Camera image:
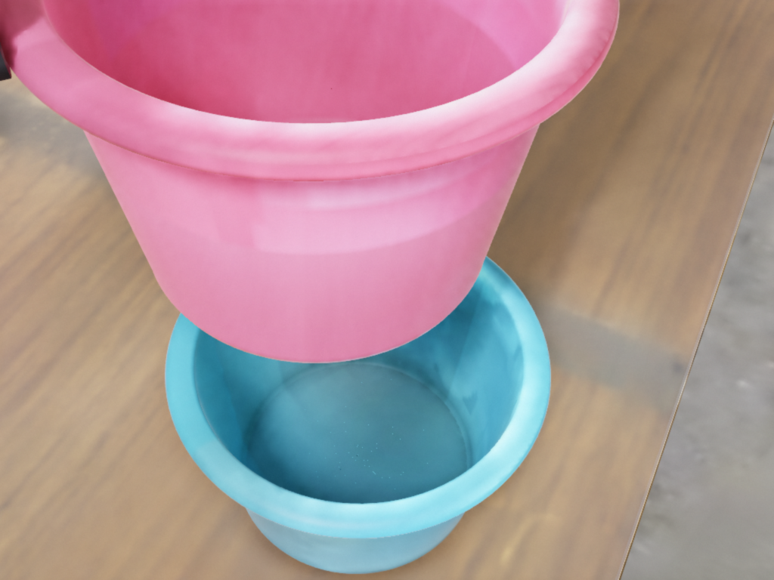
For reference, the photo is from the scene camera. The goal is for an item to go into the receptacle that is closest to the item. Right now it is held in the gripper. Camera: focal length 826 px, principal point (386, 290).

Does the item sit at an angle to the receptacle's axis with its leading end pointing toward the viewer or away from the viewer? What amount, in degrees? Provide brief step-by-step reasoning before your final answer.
If it were straight, the item would be seen about 43° from end-on
It's seen about 43° from end-on
Its top leans 43 - 43 = 0°
So: 0 degrees

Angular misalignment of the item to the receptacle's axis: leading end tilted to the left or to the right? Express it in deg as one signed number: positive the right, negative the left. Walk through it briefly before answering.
Leading end at (319, 229)
30 mm back along its center line: (314, 69)
If it were straight, that would be at (314, 70)
The difference has a component of 0.5 px to the right
At about 7.76 px/mm, that's 0.5 / 7.76 = 0.1 mm
Its top leans asin(0.1 / 30) = 0° that way
So: 0

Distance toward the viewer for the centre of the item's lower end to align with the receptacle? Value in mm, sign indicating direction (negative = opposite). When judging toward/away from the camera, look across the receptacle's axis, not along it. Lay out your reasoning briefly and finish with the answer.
Leading end at (319, 229), receptacle at (360, 347)
Gap along the axis ≈ 37.1 mm
Pushed straight in, it lands at (324, 361)
Its miss has a component of 13.1 px toward the viewer
Scale that way ≈ 4.26 px/mm
Offset = 13.1 / 4.26 = 3.1 mm
So: -3.1

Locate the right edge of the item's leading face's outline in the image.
(484, 229)

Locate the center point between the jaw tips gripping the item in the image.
(316, 5)

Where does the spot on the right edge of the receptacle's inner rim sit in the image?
(523, 346)

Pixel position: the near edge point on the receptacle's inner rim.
(363, 503)

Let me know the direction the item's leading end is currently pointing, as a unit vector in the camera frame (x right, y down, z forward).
[-0.04, 0.63, 0.78]

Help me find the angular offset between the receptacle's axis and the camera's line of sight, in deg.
35

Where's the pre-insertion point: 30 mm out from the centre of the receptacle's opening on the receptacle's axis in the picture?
(362, 244)
